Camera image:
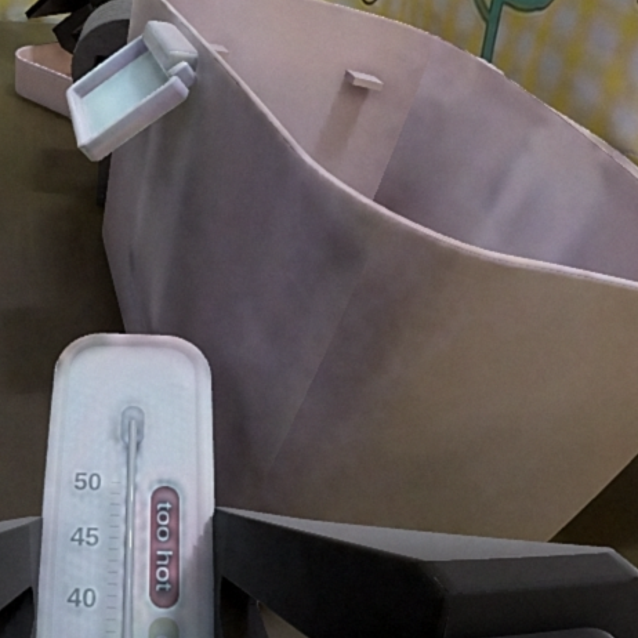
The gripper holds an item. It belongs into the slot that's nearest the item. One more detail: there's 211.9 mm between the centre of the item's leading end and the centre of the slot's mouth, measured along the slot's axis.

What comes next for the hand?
Swing the item's tail end 16 deg to the near side, pivoting on its leading end. Turn it 7 deg clockwise, as seen from its tail end. Shift the item 7 mm left and 9 mm to the far side. Then guide it straight in.
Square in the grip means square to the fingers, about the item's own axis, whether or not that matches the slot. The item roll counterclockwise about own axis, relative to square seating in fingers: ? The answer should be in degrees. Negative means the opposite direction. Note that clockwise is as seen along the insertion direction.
0
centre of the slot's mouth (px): (125, 69)
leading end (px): (133, 345)
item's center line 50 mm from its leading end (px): (126, 596)
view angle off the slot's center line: 17 deg
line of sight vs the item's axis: 57 deg
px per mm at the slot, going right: 2.1
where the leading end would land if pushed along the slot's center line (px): (141, 52)
